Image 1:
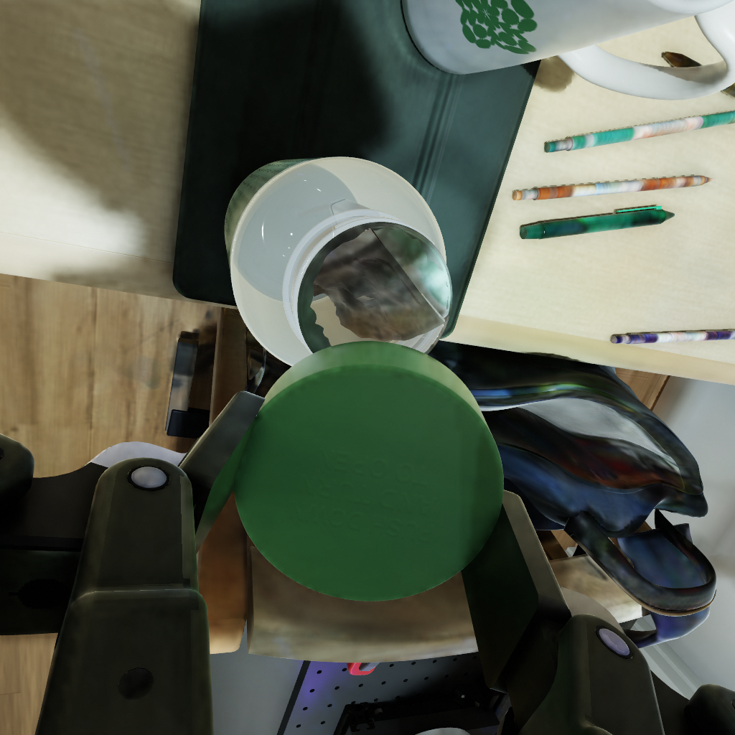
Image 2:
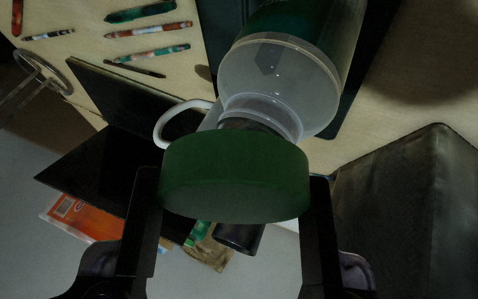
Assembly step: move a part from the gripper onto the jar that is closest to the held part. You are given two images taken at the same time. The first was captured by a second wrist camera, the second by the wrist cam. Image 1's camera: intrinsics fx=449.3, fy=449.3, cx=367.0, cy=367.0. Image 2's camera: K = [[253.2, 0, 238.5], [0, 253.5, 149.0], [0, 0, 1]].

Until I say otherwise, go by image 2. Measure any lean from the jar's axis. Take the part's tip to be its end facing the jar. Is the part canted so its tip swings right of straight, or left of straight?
Left

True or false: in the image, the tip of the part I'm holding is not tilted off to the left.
False

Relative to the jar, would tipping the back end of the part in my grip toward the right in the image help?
No

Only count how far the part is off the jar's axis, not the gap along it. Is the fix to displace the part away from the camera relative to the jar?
Yes

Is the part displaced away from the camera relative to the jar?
No

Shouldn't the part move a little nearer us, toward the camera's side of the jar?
No
